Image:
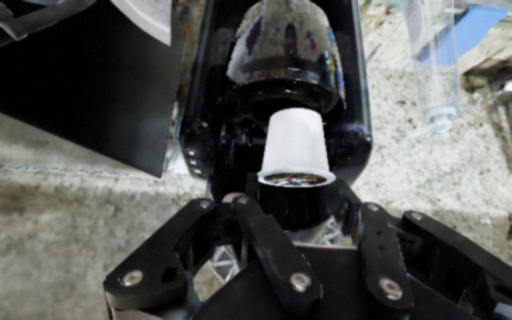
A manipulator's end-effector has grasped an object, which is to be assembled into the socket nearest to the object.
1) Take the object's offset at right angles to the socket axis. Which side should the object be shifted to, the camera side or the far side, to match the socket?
The far side, 9 mm.

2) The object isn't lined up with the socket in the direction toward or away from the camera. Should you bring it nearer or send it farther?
Farther

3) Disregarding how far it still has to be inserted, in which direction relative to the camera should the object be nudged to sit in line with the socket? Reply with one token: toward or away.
away

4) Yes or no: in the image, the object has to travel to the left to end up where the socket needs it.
Yes
